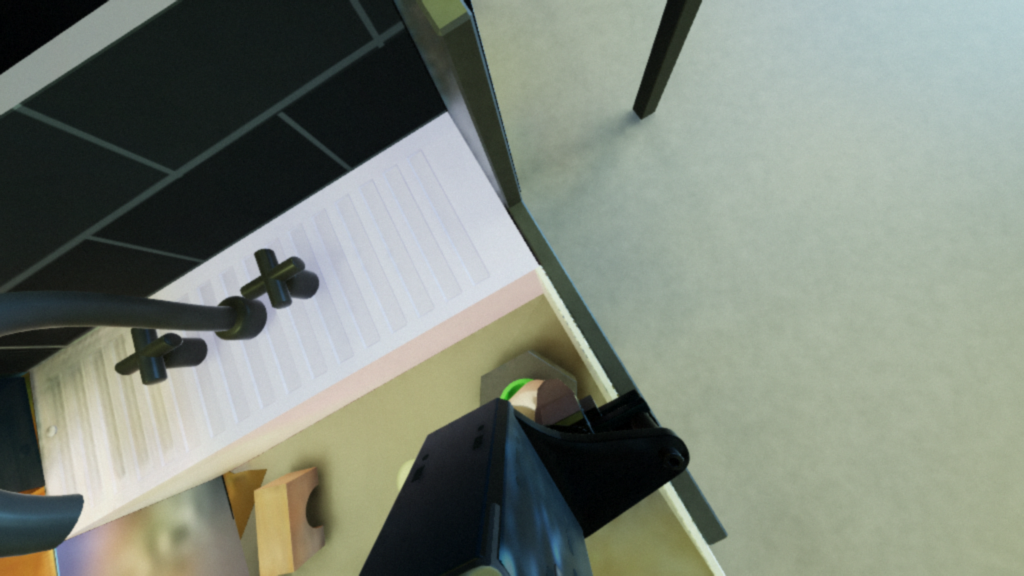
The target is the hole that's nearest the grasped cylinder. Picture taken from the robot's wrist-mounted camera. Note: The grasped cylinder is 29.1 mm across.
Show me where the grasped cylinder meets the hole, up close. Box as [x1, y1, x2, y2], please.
[470, 340, 620, 490]
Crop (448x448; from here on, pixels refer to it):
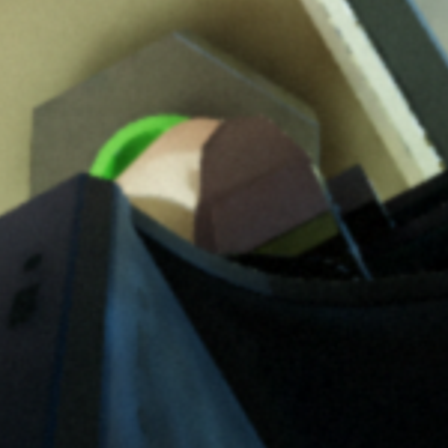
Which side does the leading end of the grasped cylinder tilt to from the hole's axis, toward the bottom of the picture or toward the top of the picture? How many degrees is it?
Down, 1°
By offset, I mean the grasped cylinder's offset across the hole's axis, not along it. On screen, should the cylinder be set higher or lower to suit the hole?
lower
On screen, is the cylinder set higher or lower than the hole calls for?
higher
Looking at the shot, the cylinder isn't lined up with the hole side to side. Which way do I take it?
Left
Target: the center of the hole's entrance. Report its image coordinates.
(169, 204)
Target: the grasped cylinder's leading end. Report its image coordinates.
(204, 183)
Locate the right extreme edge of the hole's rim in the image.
(244, 207)
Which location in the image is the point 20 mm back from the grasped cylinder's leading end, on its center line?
(195, 201)
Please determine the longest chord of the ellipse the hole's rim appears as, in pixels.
156 px
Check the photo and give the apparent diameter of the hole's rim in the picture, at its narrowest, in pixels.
145 px
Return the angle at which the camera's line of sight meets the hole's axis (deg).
14°
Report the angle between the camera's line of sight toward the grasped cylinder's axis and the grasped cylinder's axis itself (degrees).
11°
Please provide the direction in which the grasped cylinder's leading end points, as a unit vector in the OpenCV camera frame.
[0.18, 0.18, 0.97]
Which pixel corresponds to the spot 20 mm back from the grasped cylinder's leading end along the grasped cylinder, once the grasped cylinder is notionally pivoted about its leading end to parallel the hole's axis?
(197, 204)
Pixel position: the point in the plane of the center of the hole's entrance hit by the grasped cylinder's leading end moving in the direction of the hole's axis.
(205, 181)
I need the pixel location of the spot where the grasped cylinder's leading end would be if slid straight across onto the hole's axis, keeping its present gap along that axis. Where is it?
(168, 207)
